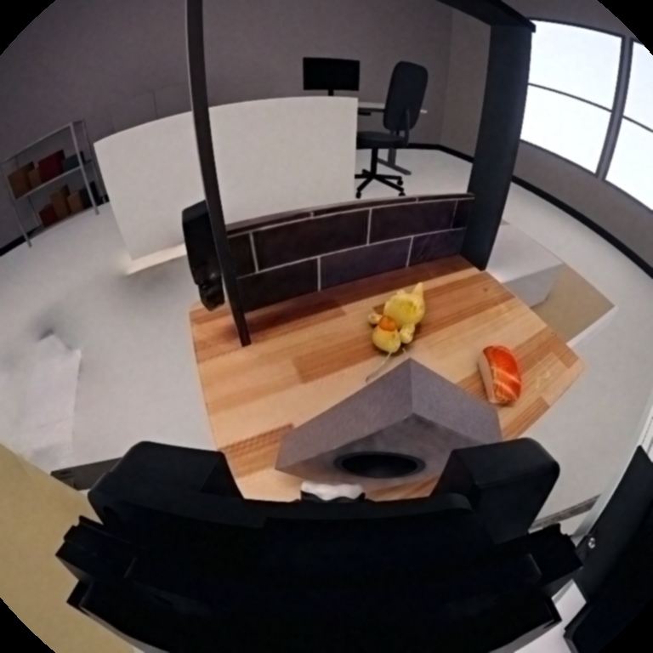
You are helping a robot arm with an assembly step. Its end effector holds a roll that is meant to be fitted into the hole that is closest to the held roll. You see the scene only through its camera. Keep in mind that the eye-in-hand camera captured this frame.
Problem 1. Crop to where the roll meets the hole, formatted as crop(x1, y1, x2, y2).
crop(180, 370, 450, 640)
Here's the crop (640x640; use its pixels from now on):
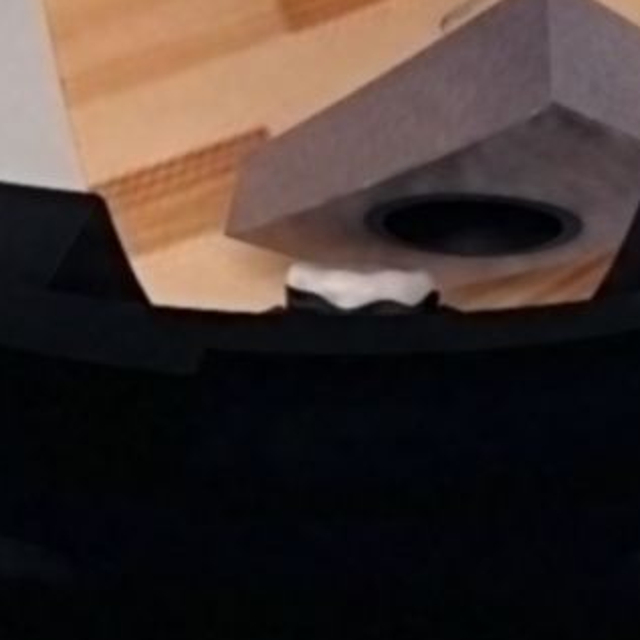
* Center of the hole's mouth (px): (472, 229)
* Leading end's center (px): (362, 264)
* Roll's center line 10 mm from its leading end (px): (360, 307)
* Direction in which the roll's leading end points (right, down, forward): [0.04, -0.88, 0.47]
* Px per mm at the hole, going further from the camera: 1.4
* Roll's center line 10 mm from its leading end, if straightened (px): (356, 306)
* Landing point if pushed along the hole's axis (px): (366, 237)
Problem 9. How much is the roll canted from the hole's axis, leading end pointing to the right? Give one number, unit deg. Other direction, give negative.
-4
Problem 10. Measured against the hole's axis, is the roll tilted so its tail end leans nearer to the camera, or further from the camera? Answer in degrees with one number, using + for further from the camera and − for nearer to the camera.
+16
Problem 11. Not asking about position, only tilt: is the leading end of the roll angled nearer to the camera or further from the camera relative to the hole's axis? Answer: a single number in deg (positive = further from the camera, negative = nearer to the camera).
-16
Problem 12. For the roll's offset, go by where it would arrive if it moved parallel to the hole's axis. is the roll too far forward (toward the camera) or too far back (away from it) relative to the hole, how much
too far back, 12 mm
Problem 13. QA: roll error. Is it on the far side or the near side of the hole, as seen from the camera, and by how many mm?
Far side, 12 mm
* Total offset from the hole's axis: 26 mm
